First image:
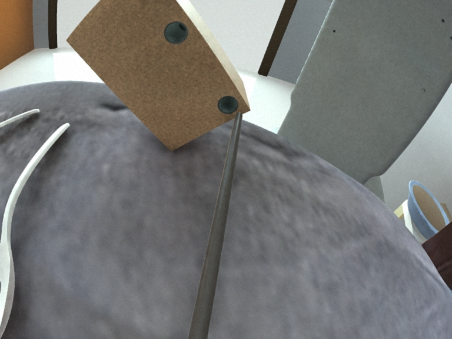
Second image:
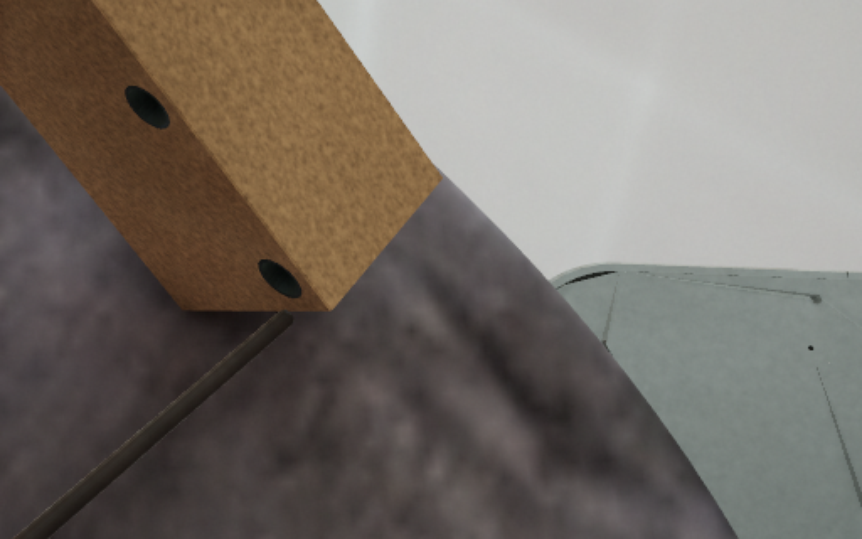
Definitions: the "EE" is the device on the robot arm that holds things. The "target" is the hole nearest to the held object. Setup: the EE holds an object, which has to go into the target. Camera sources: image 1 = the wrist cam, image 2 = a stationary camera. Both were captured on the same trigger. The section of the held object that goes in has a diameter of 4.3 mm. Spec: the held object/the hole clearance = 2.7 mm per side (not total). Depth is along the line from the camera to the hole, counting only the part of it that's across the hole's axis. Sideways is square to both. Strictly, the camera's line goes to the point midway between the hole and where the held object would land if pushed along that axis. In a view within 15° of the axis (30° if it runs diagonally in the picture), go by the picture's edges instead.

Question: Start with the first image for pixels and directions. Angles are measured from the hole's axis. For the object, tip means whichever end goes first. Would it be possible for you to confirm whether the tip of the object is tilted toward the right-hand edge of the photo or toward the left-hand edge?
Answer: It is tilted toward the right-hand edge.

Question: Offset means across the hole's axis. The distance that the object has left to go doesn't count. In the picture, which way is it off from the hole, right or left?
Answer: right

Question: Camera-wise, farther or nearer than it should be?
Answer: Farther

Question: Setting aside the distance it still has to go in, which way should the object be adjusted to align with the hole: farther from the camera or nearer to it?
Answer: Nearer
